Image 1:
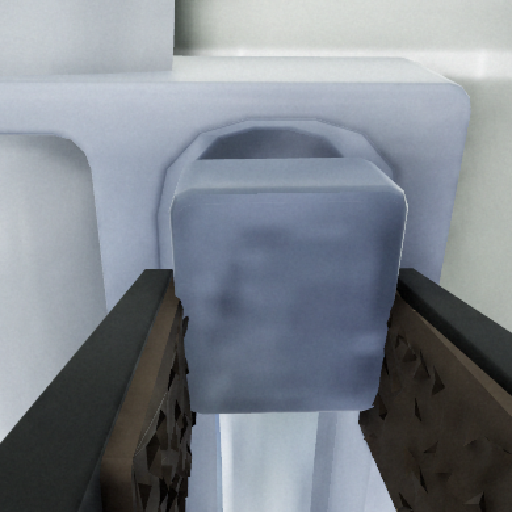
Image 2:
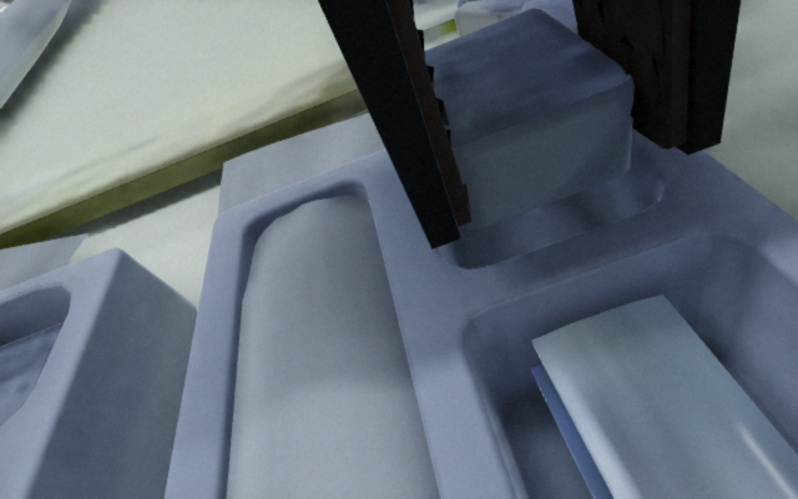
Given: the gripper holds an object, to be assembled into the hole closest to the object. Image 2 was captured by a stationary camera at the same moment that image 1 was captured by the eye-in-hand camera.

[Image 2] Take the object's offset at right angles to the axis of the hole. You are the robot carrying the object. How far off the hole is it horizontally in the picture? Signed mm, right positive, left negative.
-1.0 mm
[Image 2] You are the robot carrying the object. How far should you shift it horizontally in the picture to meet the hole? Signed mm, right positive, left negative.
+1.0 mm
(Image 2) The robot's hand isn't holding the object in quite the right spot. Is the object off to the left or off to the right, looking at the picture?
It's off to the left.
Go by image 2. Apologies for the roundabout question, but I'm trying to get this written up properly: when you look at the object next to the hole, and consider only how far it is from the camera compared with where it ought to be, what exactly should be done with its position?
Move it closer to the camera
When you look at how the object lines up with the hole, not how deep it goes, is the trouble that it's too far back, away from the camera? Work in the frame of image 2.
Yes
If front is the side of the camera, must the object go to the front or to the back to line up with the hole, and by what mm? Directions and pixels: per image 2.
To the front, 1.3 mm.
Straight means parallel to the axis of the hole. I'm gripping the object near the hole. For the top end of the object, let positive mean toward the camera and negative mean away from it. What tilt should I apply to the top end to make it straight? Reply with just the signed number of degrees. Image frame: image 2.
-2
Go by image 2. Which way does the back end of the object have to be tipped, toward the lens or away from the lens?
Away from the lens
